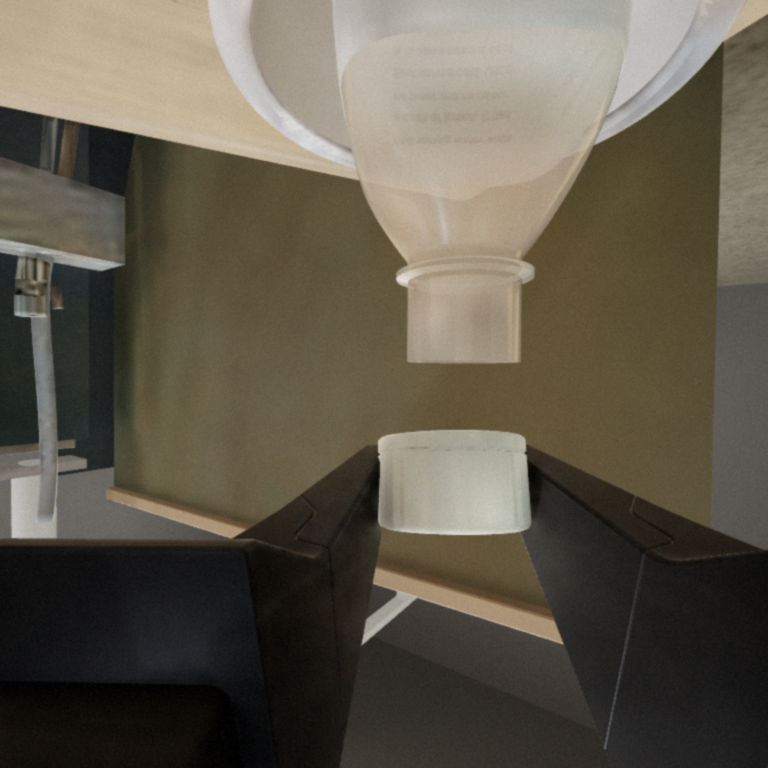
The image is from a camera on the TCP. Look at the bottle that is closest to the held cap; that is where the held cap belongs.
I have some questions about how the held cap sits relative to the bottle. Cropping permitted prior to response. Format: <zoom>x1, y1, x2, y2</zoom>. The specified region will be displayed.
<zoom>300, 300, 560, 560</zoom>
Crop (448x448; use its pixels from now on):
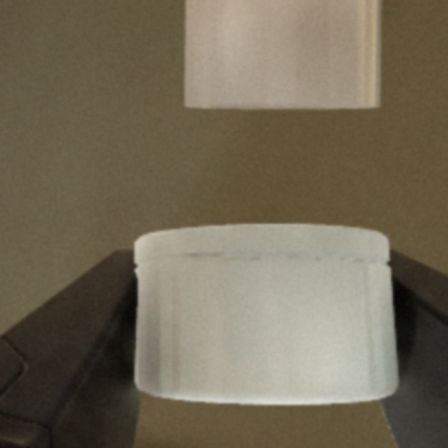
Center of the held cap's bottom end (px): (258, 239)
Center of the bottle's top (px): (280, 107)
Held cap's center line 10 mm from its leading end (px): (260, 317)
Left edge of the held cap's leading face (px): (136, 241)
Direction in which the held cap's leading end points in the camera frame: [0.00, -0.97, 0.23]
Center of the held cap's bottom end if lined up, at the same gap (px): (278, 240)
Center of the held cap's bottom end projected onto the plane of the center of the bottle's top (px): (260, 107)

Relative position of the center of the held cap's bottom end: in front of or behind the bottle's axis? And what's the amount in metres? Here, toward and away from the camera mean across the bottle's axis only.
Can't tell exactly from this view: somewhere between 0.0220 m in front and 0.0050 m behind. A closer look or another angle would help.

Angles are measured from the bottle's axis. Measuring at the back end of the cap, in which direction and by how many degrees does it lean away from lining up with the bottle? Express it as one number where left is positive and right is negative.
-3°

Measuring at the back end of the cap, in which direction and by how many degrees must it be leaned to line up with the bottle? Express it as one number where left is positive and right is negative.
+3°

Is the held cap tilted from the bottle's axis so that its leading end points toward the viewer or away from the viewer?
Away

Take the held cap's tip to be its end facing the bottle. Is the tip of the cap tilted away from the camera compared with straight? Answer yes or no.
yes

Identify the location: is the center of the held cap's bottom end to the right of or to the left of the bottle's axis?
Left

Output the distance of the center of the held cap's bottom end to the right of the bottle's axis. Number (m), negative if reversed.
-0.0026
